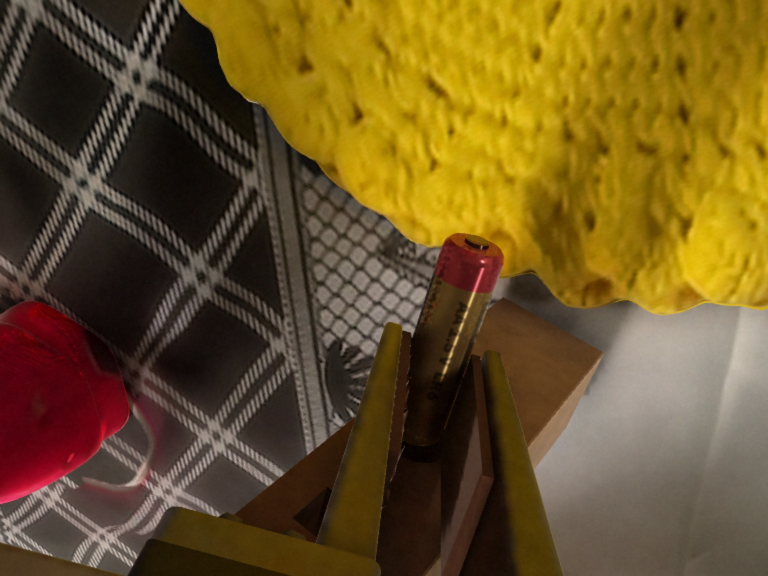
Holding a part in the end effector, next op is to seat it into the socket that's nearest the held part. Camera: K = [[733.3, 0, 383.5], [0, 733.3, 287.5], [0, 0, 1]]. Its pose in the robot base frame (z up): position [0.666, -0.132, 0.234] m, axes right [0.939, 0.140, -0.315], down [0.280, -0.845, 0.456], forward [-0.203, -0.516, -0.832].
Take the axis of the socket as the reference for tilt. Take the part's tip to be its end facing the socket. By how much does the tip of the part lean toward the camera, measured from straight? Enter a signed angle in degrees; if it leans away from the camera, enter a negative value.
9°
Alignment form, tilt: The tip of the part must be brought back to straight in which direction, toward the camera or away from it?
The tip must be brought back 9° away from the camera.
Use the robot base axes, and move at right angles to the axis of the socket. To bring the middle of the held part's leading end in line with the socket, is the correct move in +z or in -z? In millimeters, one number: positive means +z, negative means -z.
-2.9
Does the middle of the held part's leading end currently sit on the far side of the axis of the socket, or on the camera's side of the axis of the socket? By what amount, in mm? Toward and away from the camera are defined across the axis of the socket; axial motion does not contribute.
camera's side, 2.8 mm
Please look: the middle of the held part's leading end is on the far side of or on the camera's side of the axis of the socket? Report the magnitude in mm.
camera's side, 2.8 mm
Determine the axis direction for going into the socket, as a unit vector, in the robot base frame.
[-0.10, -1.00, 0.00]
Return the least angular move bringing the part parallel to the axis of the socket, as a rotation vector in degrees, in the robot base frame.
[9, -1, -1]
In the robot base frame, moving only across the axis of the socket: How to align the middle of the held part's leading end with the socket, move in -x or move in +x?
+x
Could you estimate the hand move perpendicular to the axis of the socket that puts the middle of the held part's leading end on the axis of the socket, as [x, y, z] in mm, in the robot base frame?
[1.4, -0.1, -2.9]
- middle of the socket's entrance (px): x=417, y=437
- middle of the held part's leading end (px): x=412, y=429
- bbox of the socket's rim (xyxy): [384, 413, 449, 462]
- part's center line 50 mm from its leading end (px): x=477, y=240
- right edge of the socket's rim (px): x=449, y=449
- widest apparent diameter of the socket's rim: 68 px
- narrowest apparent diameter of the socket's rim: 46 px
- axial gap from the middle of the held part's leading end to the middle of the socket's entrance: 4.4 mm
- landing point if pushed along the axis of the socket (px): x=408, y=442
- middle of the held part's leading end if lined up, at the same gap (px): x=421, y=424
